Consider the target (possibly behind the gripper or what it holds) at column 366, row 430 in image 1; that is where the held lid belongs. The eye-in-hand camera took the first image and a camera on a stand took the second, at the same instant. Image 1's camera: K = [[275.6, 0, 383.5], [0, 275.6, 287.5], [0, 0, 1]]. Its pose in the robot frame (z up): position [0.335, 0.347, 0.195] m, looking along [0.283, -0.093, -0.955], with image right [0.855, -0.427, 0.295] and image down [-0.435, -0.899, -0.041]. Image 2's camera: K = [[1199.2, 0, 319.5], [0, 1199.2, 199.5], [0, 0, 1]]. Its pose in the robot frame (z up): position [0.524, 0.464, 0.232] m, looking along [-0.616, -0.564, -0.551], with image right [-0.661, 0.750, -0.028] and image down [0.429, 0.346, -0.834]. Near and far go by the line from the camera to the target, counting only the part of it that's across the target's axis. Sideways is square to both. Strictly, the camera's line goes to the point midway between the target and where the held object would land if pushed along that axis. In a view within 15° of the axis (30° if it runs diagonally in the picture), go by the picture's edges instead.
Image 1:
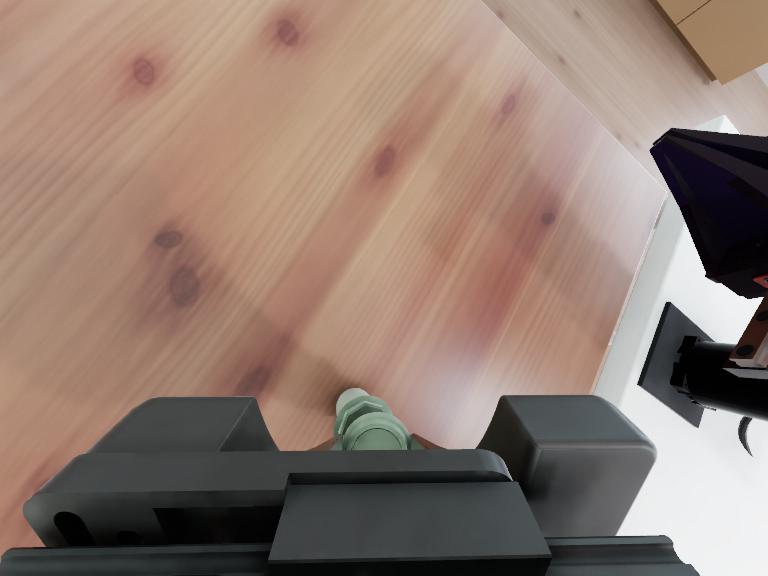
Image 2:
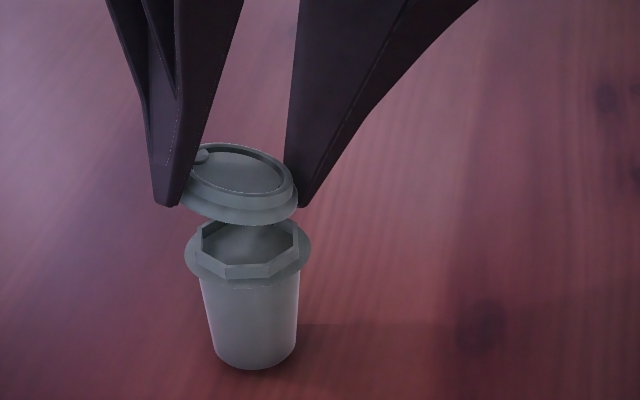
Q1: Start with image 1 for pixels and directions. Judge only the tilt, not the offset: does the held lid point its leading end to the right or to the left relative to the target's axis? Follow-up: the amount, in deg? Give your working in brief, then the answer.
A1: Leading end at (376, 447)
10 mm back along its center line: (377, 458)
If it were straight, that would be at (382, 458)
The difference has a component of 5.1 px to the left
At about 2.19 px/mm, that's 5.1 / 2.19 = 2.3 mm
Its back end leans asin(2.3 / 10) = 13° that way, so its leading end points to the right
=> Right, 13°
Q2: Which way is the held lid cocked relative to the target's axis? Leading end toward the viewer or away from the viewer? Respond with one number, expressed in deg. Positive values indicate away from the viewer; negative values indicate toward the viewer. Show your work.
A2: Leading end at (376, 447)
10 mm back along its center line: (377, 458)
If it were straight, that would be at (382, 458)
The difference has a component of 2.4 px toward the viewer
At about 1.96 px/mm, that's 2.4 / 1.96 = 1.2 mm
Its back end leans asin(1.2 / 10) = 7° that way, so its leading end points away from the viewer
=> 7
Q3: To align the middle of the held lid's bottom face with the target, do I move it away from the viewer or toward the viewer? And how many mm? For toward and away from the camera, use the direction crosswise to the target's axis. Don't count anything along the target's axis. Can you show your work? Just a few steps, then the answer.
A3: Image 1: leading end at (376, 447), target at (366, 430)
Image 2: leading end at (232, 191), target at (246, 237)
Let g be the gap along the axis, d the offset away from image 1's camera, and s the offset to the right in image 1
s ≈ 0.7 mm
In image 1 it looks 9.7 mm out along the axis: 0.47 g + 0.88 d = 9.7
In image 2 it looks 12.7 mm out along the axis: 0.82 g + 0.41 d - 0.4 s = 12.7
Solving: g = 14.1 mm, d = 3.5 mm
=> Toward, 3.5 mm
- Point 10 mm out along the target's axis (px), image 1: (370, 438)
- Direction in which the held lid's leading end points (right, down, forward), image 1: [-0.03, 0.05, 1.00]
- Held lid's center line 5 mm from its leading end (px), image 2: (236, 175)
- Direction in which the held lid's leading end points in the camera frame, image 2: [-0.22, 0.86, 0.45]
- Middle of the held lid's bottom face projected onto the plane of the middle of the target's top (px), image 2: (236, 233)
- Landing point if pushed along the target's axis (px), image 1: (370, 434)
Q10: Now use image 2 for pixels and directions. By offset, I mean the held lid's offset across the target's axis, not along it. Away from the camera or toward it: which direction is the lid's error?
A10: Away from the camera.
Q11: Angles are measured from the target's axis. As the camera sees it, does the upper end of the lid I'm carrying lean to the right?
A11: Yes
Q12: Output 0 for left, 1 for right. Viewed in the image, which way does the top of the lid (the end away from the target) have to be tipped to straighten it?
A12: 0
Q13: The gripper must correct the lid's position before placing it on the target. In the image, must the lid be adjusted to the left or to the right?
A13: To the right
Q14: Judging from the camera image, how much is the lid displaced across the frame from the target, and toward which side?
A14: 2.9 mm toward the left
